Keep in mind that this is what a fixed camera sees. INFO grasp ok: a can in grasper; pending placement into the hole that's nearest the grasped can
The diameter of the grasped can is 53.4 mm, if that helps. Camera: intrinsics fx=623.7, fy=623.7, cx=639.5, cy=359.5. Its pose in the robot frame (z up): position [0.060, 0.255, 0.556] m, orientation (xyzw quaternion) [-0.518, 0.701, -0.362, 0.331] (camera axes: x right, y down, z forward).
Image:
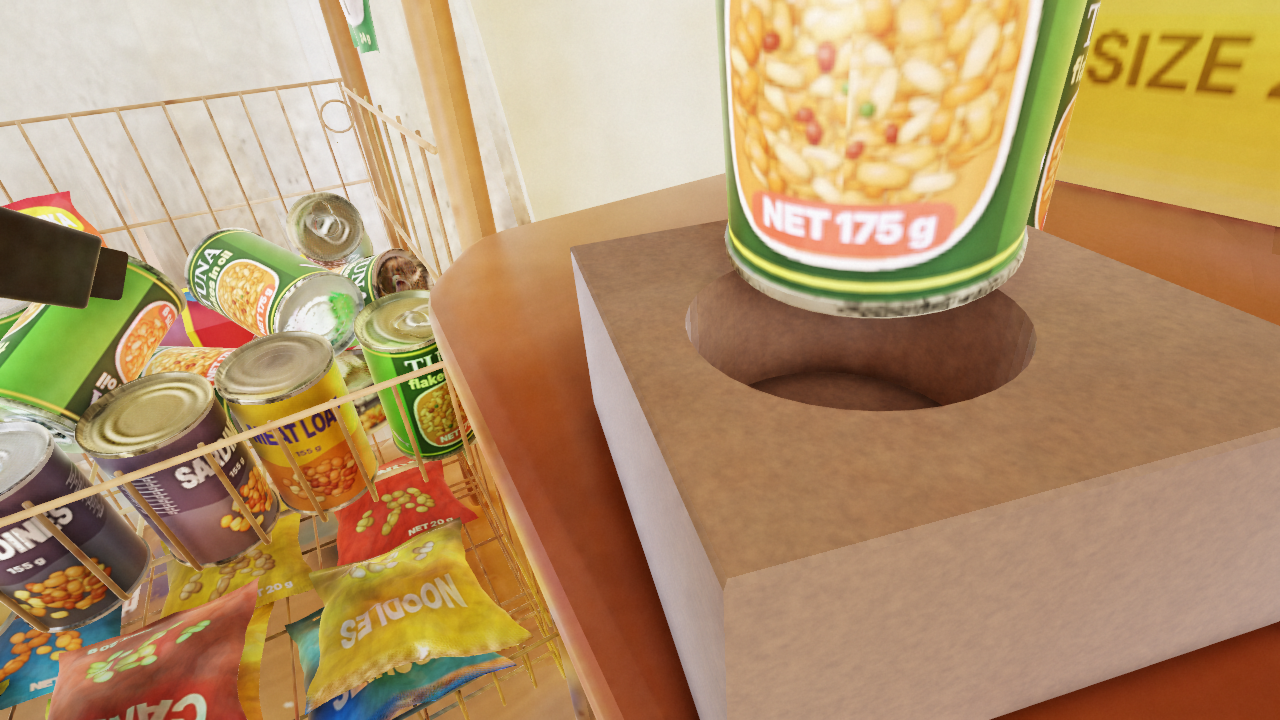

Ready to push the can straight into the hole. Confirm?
Not yet. Tilt the can's back end 8.6° further from the camera, pivoting on its bottom. Shift the can 1.6 mm to the left and 23.6 mm nearer to the camera. Then slide it straight in.
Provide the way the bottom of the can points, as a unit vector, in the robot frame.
[0.12, -0.09, -0.99]
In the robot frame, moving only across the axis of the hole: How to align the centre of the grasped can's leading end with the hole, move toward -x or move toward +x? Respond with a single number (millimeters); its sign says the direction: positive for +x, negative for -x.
-19.0
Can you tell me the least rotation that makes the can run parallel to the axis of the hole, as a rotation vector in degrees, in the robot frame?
[5, 7, 0]
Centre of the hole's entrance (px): [848, 314]
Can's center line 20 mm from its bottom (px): [874, 134]
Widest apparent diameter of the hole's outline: 351 px
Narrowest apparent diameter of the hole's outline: 158 px
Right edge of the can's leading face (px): [1023, 240]
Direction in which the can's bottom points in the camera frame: [0.15, 0.76, 0.63]
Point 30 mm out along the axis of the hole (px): [866, 127]
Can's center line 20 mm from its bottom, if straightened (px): [876, 129]
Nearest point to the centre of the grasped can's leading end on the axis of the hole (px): [850, 289]
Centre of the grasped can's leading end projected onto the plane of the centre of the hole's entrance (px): [862, 259]
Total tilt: 8.6°
